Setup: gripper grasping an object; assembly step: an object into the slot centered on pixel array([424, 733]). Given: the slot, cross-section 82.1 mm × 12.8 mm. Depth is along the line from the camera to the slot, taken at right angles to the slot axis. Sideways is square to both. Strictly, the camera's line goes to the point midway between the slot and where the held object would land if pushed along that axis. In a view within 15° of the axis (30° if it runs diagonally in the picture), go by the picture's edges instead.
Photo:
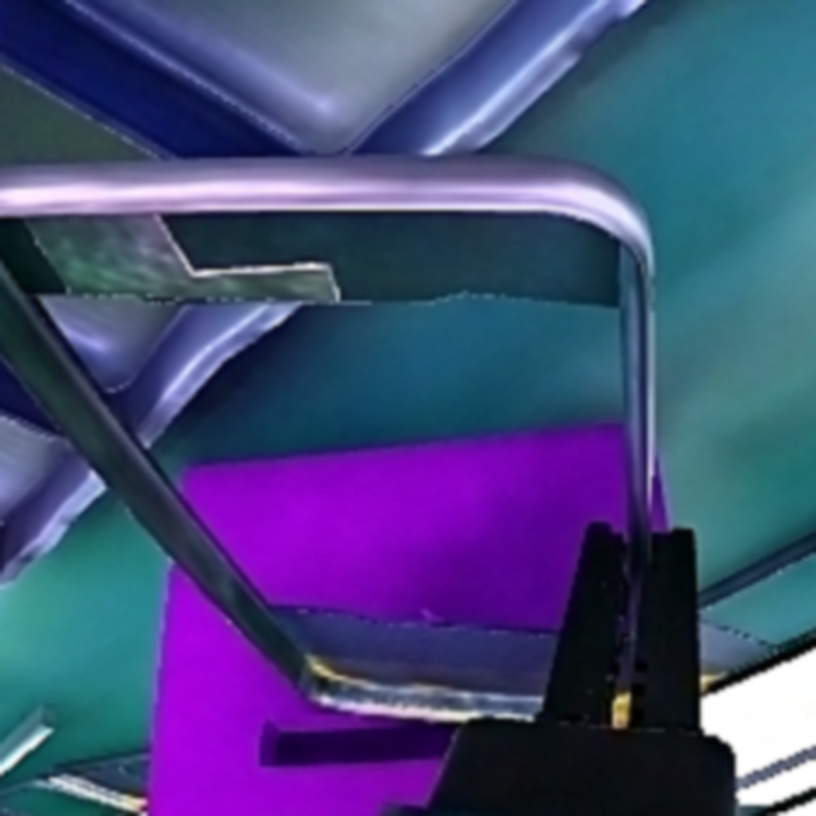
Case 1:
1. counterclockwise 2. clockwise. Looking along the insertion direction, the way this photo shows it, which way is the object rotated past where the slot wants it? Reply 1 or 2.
2
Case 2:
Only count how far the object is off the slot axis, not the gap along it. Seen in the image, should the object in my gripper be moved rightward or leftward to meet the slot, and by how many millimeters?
Leftward, 14 mm
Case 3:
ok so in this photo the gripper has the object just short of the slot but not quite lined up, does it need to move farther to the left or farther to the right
farther to the left
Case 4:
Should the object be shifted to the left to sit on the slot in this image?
Yes
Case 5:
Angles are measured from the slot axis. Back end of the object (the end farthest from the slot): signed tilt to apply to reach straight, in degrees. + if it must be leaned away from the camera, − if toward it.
3°
